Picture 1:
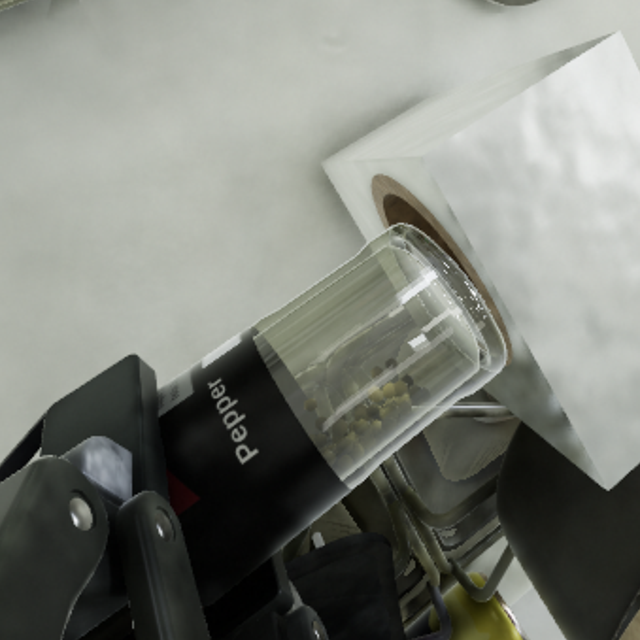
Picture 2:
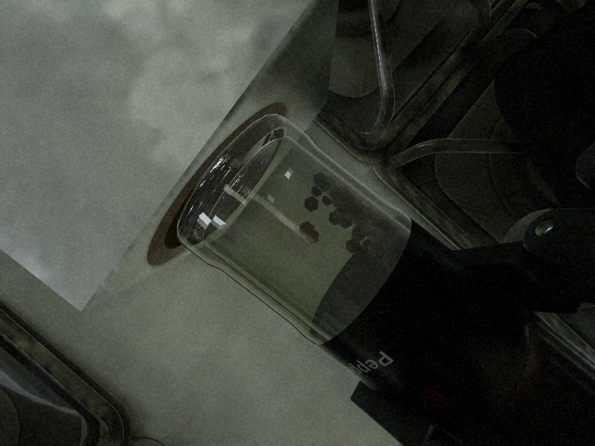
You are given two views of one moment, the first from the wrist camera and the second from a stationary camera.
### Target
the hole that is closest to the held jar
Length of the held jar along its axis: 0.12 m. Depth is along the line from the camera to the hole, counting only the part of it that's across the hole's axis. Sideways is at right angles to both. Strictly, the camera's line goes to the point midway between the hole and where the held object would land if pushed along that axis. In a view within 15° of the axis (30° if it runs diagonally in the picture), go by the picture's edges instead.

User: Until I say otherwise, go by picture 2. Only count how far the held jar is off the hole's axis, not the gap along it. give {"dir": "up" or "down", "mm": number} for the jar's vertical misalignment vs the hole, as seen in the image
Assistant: {"dir": "up", "mm": 3.1}

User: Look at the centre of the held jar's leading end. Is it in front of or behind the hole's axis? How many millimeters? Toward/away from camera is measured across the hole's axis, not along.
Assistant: In front, 7.9 mm

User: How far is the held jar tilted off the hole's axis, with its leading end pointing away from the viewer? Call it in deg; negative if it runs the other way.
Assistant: 0

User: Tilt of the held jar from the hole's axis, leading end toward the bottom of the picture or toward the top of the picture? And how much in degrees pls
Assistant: Down, 1°
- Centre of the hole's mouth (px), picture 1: (434, 269)
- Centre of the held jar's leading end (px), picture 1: (452, 289)
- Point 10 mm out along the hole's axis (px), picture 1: (403, 291)
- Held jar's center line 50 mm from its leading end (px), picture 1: (280, 417)
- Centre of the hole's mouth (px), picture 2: (223, 186)
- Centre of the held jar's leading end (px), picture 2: (226, 175)
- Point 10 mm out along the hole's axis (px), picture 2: (250, 208)
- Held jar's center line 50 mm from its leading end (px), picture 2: (372, 287)
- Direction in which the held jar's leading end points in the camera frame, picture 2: [-0.79, -0.61, -0.02]
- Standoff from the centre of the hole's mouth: 0.4 mm
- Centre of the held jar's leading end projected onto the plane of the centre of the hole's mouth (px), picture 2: (225, 174)
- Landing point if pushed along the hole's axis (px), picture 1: (453, 288)

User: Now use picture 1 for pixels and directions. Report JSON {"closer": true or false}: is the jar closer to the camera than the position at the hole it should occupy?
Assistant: {"closer": true}
